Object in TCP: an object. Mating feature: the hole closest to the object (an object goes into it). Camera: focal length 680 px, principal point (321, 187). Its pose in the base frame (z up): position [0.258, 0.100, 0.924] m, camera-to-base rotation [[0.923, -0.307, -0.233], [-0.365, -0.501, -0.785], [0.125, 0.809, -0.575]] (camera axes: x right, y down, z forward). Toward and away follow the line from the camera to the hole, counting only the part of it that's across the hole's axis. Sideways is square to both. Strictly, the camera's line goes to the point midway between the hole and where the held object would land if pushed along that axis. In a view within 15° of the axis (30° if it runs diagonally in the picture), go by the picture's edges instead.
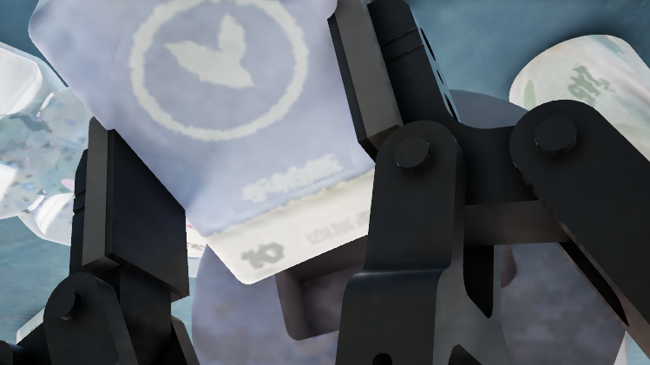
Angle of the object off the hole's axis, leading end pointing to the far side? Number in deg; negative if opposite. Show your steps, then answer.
If it were straight, the object would be seen about 35° from end-on
It's seen about 55° from end-on
Its back end leans 55 - 35 = 20° to the far side, so its leading end points to the near side
Final answer: -20

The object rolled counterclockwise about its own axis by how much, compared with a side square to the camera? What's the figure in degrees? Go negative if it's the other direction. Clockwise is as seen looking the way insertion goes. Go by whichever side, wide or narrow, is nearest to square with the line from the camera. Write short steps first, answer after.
Across its leading end, its midline runs from (244, 261) to (445, 178)
Square to the camera, that would run from (246, 286) to (433, 158)
So it's rolled about 21° clockwise
Final answer: -21

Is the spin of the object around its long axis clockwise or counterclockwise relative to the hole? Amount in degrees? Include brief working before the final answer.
Across its leading end, its midline runs from (244, 261) to (445, 178)
Matched to the hole, that would run from (244, 260) to (446, 179)
So it's rolled about 1° counterclockwise
Final answer: 1° counterclockwise

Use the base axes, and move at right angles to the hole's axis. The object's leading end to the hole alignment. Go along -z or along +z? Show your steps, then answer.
Move right ≈ 2.9 mm, along [0.93, 0.00, -0.37]
Move to the far side ≈ -6.6 mm, along [-0.37, 0.00, -0.93]
z: 2.9 × -0.37 + -6.6 × -0.93 = 5.1 mm
Final answer: +z

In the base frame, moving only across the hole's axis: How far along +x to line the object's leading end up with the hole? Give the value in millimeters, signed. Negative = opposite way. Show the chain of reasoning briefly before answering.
Move right ≈ 2.9 mm, along [0.93, 0.00, -0.37]
Move to the far side ≈ -6.6 mm, along [-0.37, 0.00, -0.93]
x: 2.9 × 0.93 + -6.6 × -0.37 = 5.1 mm
Final answer: 5.1

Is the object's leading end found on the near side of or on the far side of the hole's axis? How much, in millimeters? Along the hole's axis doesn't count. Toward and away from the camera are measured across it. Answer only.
6.6 mm to the far side

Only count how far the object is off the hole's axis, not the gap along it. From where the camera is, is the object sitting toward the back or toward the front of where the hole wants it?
back

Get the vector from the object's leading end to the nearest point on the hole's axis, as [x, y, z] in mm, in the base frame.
[5.1, 0.0, 5.1]

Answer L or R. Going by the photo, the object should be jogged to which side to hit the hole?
R

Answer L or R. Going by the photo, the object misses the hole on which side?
L

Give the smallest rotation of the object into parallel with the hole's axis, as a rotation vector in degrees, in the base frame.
[19, 0, -6]

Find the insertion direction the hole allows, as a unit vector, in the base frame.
[0.00, -1.00, 0.00]
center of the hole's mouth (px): (386, 265)
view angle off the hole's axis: 30°
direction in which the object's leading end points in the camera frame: [0.48, 0.70, 0.52]
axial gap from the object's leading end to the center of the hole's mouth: 17.7 mm
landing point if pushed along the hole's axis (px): (363, 254)
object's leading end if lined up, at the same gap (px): (364, 234)
